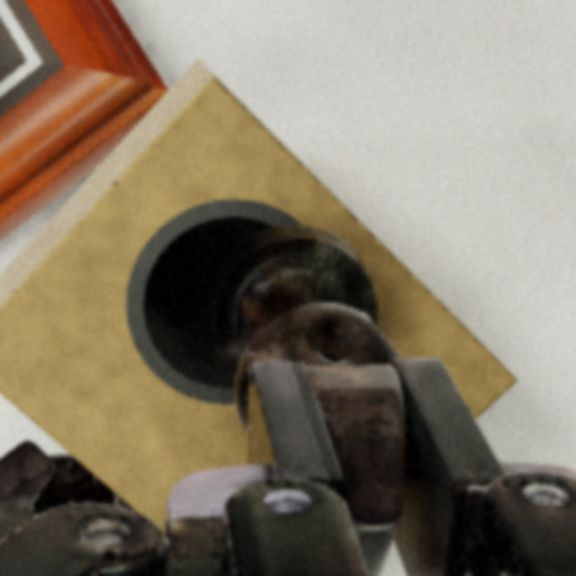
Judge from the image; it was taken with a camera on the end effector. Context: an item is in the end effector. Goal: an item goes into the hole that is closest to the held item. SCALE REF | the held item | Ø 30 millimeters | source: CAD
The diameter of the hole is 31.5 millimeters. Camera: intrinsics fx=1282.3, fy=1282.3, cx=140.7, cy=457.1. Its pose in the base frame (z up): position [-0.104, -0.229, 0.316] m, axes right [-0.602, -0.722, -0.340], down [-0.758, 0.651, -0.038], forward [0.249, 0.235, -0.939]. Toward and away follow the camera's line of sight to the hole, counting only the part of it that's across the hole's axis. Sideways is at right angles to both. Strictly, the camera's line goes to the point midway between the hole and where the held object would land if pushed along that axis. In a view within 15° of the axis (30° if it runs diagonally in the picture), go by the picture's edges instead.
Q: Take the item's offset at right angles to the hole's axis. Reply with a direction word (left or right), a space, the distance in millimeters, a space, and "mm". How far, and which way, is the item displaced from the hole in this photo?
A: right 10 mm

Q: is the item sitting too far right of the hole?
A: yes

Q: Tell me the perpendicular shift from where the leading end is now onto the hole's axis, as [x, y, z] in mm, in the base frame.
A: [6.5, 7.4, 3.8]

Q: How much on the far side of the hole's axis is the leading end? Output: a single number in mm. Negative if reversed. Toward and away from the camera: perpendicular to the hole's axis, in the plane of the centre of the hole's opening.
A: 4

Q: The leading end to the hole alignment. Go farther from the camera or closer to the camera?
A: Closer

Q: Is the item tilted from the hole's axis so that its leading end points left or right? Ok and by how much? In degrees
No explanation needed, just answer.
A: 0°
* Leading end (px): (289, 306)
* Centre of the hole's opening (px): (231, 304)
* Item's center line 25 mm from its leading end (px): (309, 344)
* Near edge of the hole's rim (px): (197, 224)
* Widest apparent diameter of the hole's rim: 176 px
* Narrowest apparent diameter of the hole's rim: 169 px
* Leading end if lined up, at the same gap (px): (231, 305)
